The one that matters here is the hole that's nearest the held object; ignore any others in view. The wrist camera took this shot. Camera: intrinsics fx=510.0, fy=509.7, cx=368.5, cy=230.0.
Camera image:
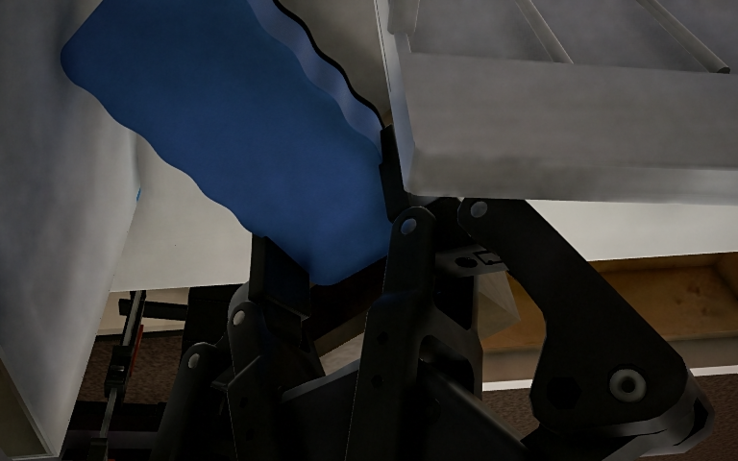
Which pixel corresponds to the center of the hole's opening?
(352, 287)
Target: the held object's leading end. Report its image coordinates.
(381, 239)
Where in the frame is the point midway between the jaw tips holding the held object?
(338, 183)
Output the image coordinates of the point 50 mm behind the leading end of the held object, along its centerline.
(281, 141)
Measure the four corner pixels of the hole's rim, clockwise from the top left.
(302, 293), (406, 223), (416, 279), (301, 348)
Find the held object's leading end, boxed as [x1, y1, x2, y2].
[330, 189, 436, 288]
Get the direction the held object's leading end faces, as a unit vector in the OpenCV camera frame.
[0.62, 0.61, 0.48]
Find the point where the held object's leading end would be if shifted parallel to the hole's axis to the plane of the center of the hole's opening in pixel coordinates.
(387, 243)
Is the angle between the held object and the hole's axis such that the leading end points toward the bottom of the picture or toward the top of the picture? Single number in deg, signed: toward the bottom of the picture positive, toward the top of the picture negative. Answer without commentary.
9.1
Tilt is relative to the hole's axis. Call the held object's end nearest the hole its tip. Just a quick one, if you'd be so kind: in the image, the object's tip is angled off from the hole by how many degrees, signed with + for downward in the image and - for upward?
+9.1°
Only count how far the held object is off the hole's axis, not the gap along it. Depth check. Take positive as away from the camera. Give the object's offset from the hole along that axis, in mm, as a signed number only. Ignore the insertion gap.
-4
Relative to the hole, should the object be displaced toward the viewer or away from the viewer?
Away from the viewer
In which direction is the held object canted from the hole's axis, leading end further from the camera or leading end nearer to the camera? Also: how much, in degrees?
Nearer, 4.5°
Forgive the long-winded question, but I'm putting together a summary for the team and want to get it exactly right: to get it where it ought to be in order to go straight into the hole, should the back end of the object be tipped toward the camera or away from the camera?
Toward
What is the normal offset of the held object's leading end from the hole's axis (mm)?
20 mm
